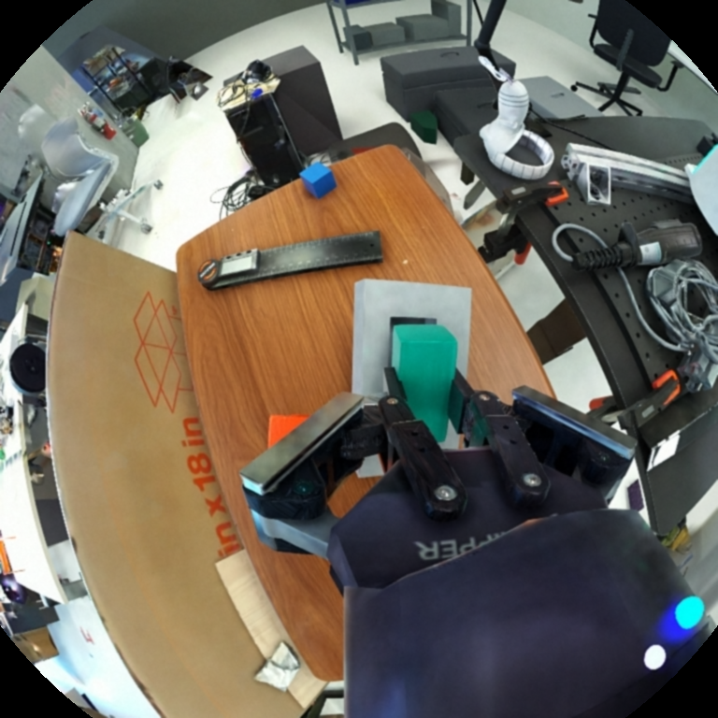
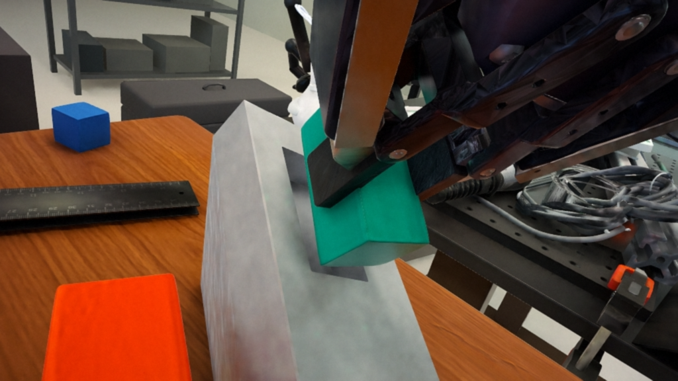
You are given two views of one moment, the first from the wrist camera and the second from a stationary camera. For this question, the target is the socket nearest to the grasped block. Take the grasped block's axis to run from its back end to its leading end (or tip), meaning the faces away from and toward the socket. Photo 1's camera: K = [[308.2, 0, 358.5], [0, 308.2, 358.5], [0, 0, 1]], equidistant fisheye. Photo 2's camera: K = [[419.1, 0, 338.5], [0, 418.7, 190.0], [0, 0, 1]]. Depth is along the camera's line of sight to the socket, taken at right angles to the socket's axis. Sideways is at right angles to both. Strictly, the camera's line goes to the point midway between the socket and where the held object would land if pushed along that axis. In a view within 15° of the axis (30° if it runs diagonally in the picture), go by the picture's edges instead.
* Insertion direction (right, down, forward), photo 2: [-0.68, 0.57, 0.47]
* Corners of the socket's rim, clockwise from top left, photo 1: [389, 316], [436, 318], [430, 413], [385, 417]
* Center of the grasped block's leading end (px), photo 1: [415, 373]

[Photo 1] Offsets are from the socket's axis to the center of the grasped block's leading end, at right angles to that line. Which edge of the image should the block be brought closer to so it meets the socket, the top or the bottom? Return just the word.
top

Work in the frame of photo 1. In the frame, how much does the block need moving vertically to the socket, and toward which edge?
2 mm, toward the top edge

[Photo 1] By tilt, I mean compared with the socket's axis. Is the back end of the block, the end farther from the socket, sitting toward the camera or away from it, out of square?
Toward the camera

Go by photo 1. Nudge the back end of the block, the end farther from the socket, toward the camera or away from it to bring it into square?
Away from it
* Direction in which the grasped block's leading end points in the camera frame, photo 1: [-0.01, -0.37, 0.93]
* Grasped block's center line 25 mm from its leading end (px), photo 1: [423, 393]

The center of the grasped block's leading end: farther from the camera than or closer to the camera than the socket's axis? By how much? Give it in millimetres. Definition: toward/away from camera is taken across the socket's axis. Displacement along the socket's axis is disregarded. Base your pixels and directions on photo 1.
Closer, 2 mm

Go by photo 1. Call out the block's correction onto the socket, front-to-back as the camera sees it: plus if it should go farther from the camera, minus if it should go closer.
+2 mm
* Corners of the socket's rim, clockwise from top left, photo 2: [280, 145], [331, 167], [368, 282], [311, 271]
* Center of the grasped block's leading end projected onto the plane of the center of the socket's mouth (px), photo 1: [407, 369]
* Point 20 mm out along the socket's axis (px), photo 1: [425, 373]
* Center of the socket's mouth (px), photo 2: [322, 211]

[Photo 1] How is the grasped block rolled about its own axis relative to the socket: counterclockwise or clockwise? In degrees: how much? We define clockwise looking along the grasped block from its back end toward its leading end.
Counterclockwise, 4°

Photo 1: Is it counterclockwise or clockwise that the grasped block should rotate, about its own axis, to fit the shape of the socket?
Clockwise
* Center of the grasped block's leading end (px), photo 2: [338, 195]

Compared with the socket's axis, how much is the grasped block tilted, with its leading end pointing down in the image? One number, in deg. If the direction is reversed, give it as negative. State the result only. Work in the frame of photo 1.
-17

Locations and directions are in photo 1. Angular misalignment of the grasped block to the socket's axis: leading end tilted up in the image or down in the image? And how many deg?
Up, 17°
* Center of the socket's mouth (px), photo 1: [411, 367]
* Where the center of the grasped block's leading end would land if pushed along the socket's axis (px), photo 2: [318, 211]

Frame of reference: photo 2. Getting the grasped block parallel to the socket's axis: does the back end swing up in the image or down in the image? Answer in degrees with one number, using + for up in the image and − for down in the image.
2

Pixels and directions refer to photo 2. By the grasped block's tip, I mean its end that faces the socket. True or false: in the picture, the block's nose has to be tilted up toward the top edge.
False
